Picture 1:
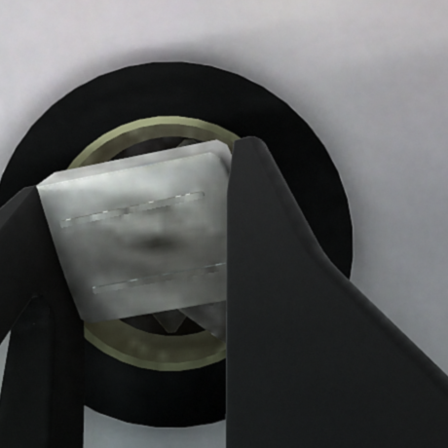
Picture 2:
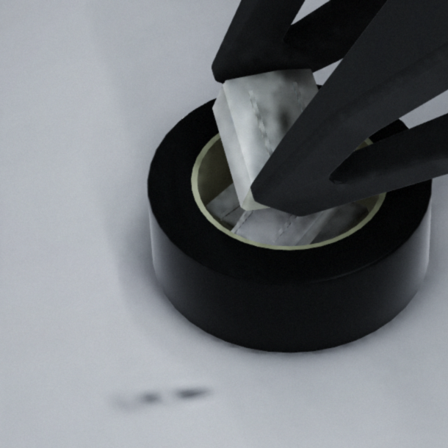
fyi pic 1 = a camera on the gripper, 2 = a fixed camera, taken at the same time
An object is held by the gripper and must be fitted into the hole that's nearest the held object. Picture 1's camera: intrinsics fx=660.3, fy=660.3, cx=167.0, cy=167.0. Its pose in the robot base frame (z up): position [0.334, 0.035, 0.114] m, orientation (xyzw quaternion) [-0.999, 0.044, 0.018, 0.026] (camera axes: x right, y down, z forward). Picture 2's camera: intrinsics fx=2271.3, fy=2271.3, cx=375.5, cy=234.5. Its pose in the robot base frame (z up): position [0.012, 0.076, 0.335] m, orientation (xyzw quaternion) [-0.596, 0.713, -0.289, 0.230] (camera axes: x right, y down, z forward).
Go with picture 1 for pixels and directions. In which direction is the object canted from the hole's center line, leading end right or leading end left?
right
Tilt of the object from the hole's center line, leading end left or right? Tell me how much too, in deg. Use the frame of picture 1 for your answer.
8° right
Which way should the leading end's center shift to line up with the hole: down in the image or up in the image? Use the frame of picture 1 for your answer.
down
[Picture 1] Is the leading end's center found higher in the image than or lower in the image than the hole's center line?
higher
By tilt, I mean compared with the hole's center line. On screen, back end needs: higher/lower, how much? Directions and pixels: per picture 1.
Higher, 17°
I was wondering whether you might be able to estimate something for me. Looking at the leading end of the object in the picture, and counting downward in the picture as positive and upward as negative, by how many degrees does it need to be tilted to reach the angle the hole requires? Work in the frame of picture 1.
+17°
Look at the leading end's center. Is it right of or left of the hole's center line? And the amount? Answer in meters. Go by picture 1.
0.0005 m left
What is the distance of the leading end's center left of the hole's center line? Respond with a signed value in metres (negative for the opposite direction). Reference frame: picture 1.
0.0005
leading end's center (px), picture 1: [163, 219]
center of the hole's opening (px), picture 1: [169, 242]
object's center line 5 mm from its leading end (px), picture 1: [157, 231]
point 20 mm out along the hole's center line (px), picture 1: [163, 252]
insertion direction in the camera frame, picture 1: [0.04, 0.05, 1.00]
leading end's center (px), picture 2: [270, 149]
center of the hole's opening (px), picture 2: [289, 177]
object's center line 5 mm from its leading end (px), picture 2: [277, 134]
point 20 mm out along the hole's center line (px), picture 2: [288, 105]
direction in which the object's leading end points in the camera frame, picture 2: [-0.31, 0.57, 0.76]
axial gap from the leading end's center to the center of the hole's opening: 0.0087 m
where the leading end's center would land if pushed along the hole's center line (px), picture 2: [271, 180]
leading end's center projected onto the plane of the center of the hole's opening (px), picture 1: [166, 217]
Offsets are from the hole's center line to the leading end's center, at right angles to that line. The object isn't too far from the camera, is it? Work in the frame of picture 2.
No, it isn't.
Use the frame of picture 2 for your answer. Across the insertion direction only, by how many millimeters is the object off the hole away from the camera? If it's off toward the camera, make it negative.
-0.7 mm
